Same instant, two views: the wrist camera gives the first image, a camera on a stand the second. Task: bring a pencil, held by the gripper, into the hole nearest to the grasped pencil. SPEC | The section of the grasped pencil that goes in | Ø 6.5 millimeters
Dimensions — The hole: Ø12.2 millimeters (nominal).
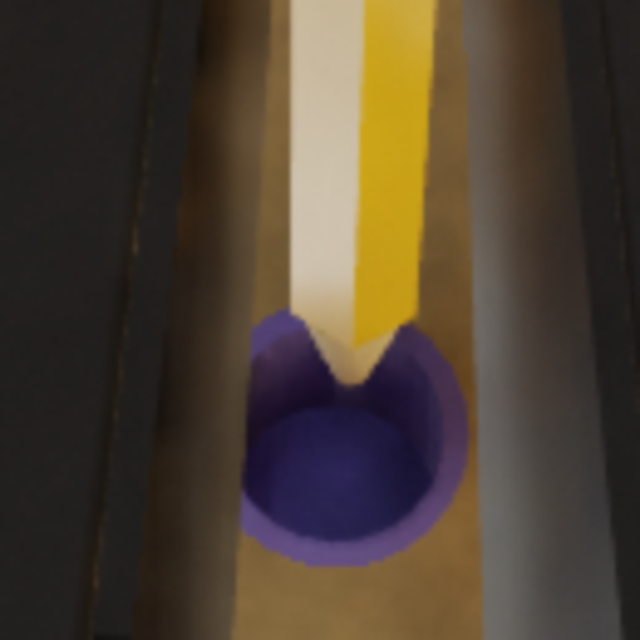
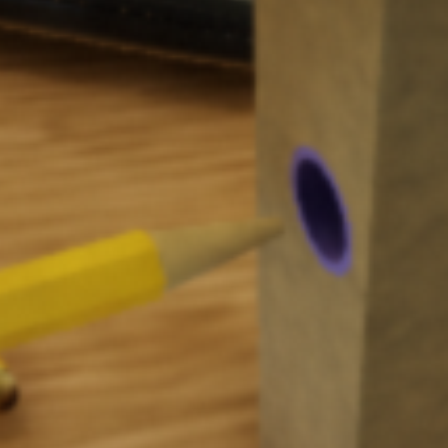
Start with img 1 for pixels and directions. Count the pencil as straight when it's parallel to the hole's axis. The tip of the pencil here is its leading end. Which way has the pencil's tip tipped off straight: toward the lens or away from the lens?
Away from the lens, by 2°.
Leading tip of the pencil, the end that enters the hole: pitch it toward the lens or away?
Toward the lens
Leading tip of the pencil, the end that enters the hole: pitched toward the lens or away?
Away
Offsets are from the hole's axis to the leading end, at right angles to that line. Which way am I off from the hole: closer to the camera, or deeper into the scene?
Deeper into the scene.
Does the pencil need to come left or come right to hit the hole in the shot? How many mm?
Left, 1 mm
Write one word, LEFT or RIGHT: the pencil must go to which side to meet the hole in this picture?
LEFT
